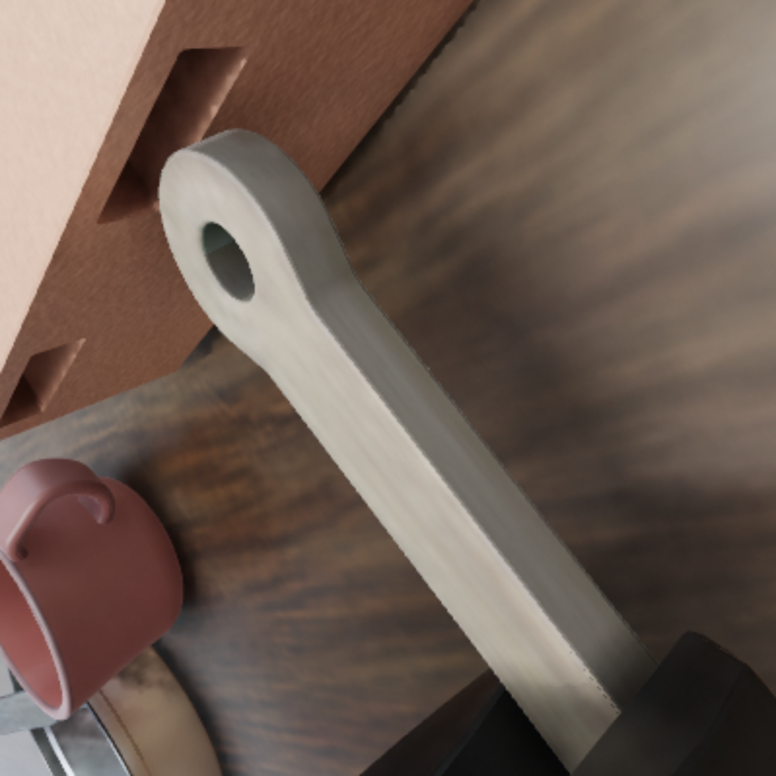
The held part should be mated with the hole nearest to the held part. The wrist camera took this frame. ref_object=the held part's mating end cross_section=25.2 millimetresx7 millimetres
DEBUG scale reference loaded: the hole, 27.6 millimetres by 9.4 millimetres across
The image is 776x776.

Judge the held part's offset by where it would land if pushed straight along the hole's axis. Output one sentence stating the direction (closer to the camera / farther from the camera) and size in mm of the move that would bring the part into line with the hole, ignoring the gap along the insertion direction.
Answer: Move it 3 mm closer to the camera.
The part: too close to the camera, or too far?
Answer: Too far
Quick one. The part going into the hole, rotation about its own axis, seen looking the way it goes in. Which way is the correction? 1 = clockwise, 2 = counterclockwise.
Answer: 1
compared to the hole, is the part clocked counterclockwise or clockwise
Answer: counterclockwise
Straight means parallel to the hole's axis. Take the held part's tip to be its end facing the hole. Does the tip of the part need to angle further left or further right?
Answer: Further right
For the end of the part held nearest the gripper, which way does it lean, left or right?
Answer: right
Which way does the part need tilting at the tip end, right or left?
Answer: Right
